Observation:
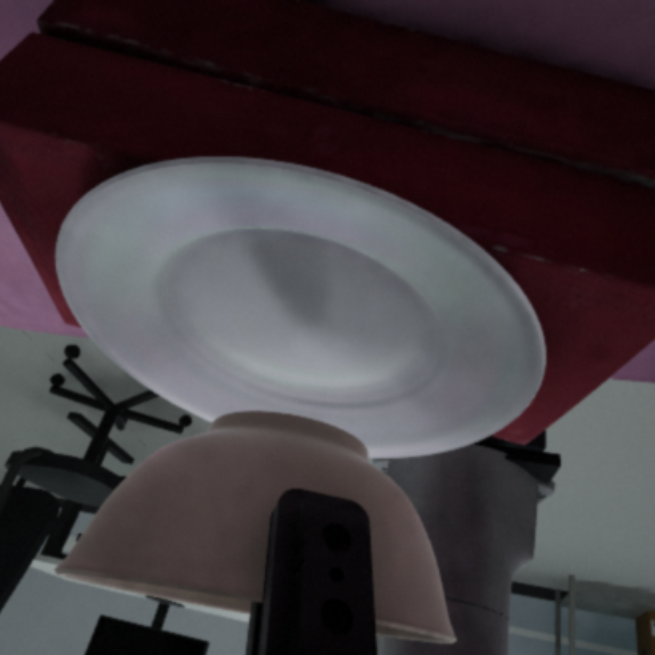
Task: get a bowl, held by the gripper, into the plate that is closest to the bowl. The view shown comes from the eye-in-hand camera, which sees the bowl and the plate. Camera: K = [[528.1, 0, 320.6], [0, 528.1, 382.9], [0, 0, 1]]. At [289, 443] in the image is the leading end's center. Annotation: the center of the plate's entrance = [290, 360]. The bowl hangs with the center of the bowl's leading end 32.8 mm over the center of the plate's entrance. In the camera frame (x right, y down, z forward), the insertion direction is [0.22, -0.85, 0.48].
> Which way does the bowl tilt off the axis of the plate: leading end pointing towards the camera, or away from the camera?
towards
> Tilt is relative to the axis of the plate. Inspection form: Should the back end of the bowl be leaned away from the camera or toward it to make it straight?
The back end should be leaned 3.0° toward the camera.
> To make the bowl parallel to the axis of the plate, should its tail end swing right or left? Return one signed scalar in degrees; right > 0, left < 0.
-4.3
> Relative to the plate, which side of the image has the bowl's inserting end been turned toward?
Left
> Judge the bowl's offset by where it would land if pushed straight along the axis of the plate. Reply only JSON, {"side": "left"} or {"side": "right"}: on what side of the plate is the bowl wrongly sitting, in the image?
{"side": "right"}
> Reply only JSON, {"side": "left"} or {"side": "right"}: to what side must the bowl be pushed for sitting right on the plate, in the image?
{"side": "left"}
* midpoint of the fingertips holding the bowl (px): [312, 540]
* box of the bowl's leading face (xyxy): [209, 410, 368, 469]
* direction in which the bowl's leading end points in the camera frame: [0.15, -0.89, 0.43]
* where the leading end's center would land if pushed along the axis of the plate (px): [310, 366]
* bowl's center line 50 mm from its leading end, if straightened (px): [248, 590]
